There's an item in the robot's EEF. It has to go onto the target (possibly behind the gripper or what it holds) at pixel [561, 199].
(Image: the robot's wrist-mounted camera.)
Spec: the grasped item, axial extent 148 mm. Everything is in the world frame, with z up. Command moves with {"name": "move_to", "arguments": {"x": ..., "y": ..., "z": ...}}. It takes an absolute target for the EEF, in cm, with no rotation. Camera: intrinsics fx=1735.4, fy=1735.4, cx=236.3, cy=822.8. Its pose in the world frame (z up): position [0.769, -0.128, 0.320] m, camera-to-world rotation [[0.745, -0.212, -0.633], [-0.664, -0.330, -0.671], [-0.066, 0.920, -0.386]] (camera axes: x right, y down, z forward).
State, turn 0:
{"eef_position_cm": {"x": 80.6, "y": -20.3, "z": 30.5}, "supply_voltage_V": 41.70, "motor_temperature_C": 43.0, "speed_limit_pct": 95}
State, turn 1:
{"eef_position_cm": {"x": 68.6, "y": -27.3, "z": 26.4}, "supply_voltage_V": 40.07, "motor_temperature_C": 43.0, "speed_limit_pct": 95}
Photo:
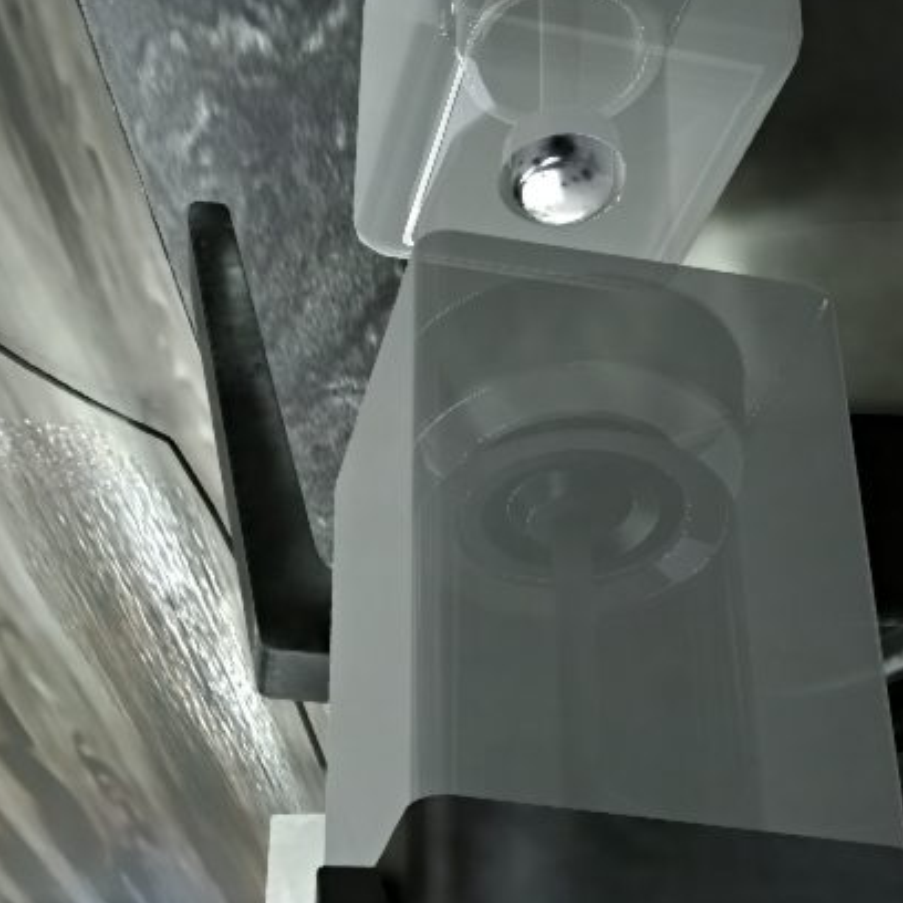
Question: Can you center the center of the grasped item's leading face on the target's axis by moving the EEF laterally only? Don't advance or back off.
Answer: {"name": "move_to", "arguments": {"x": 68.4, "y": -27.7, "z": 26.4}}

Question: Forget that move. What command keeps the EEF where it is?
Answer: {"name": "move_to", "arguments": {"x": 68.6, "y": -27.3, "z": 26.4}}

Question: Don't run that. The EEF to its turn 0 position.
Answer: {"name": "move_to", "arguments": {"x": 80.6, "y": -20.3, "z": 30.5}}
